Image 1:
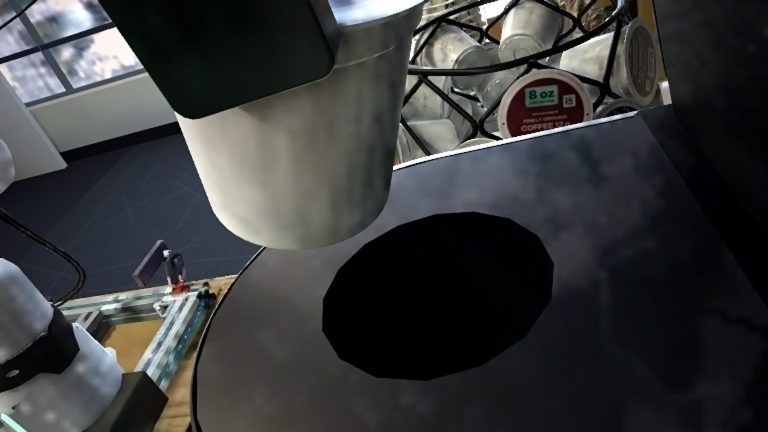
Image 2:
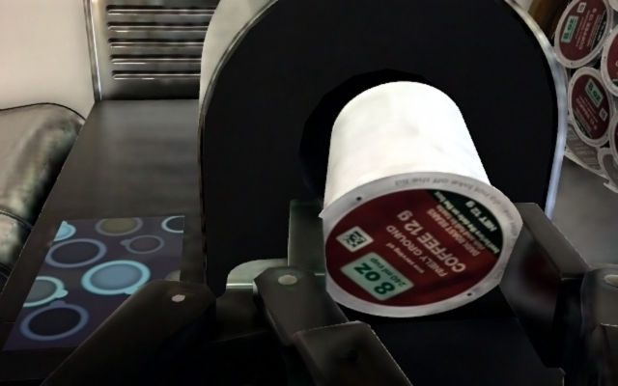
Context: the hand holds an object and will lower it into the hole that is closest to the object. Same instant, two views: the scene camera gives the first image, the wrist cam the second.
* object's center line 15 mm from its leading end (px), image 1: (295, 131)

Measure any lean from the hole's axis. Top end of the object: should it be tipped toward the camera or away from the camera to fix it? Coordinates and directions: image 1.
away

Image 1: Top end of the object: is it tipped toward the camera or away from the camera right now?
toward
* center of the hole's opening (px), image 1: (431, 283)
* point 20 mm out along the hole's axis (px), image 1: (409, 216)
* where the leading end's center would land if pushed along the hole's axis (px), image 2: (371, 95)
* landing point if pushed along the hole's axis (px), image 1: (353, 307)
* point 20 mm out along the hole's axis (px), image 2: (395, 174)
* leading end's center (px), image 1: (301, 193)

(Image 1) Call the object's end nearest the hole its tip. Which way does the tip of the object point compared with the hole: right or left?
Left

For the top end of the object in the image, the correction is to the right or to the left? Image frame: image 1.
left
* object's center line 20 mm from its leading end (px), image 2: (402, 180)
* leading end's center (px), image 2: (396, 131)
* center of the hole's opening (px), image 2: (381, 150)

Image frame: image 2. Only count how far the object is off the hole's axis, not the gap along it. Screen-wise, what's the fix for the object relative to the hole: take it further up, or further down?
Take it further down on the screen.
